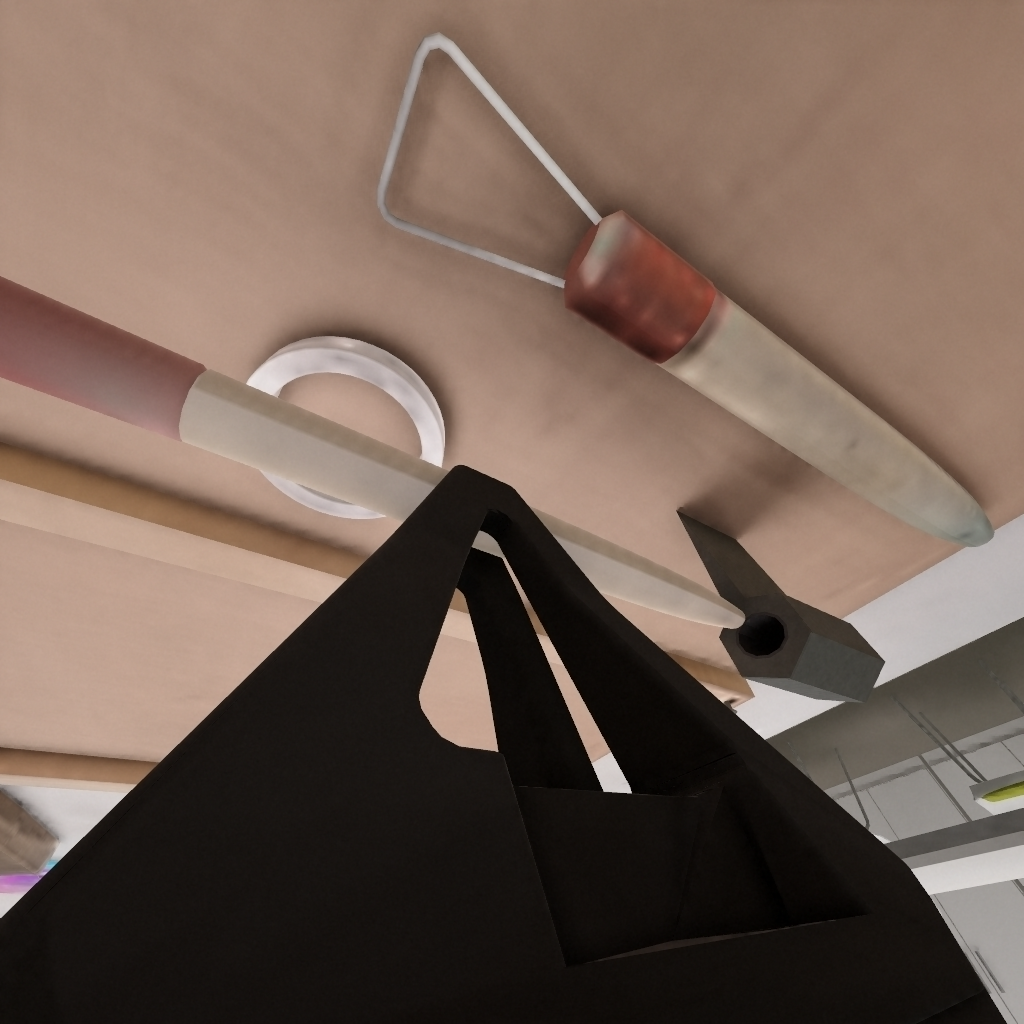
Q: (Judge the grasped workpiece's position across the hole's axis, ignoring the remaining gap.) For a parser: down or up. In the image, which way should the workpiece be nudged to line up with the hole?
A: down
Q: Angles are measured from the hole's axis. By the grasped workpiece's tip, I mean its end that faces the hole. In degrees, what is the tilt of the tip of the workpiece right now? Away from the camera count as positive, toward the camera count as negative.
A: +3°
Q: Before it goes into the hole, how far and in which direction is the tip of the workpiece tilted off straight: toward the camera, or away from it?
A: 3° away from the camera
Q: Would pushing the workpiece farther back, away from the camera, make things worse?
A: Yes
